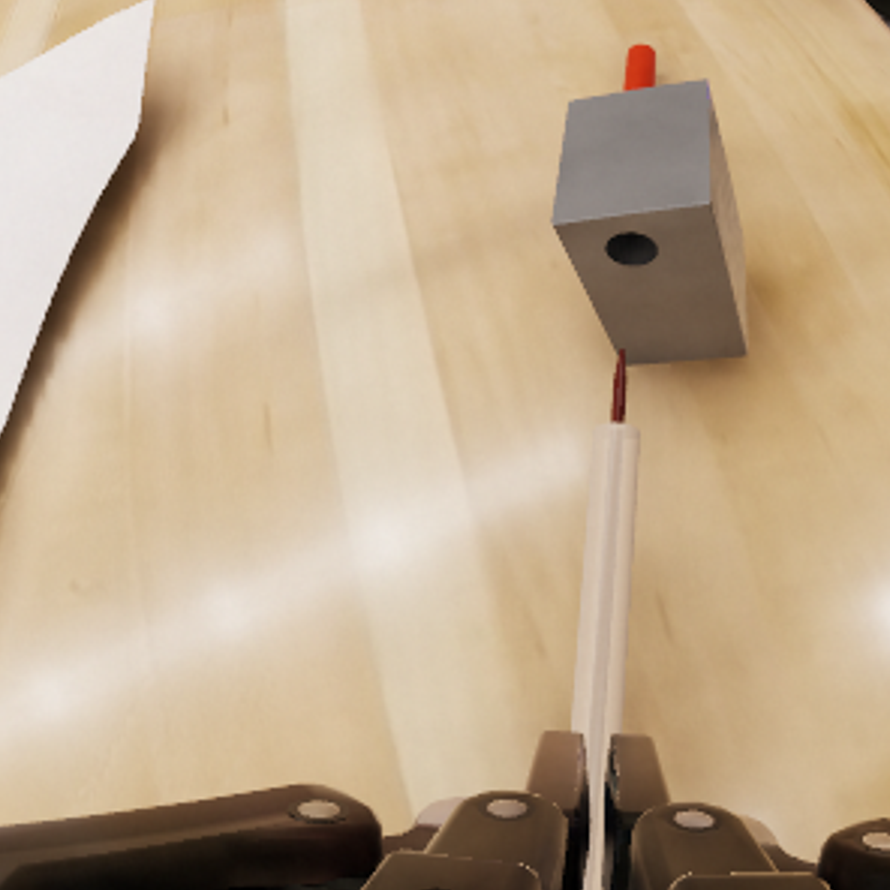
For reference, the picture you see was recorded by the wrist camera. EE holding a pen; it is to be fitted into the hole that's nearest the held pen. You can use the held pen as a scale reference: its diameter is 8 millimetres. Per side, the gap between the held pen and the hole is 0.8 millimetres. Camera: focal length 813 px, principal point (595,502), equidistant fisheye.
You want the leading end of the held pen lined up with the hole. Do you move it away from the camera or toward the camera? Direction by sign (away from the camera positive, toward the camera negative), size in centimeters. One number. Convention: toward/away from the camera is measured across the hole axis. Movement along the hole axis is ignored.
-0.66

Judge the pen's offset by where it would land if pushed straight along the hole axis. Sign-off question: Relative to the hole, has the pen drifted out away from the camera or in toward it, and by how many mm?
Out away from the camera, 6.6 mm

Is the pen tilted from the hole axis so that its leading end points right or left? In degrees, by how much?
0°

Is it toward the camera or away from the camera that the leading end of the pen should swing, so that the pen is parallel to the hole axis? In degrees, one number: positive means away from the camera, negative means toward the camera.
5
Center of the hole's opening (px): (631,249)
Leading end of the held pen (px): (622,349)
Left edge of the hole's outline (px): (605,248)
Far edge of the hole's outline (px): (630,266)
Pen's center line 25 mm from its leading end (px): (613,481)
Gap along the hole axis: 1.79 cm
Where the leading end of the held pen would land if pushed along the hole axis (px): (627,271)
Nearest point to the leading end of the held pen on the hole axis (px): (626,328)
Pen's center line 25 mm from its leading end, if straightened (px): (614,477)
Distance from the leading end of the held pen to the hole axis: 0.66 cm
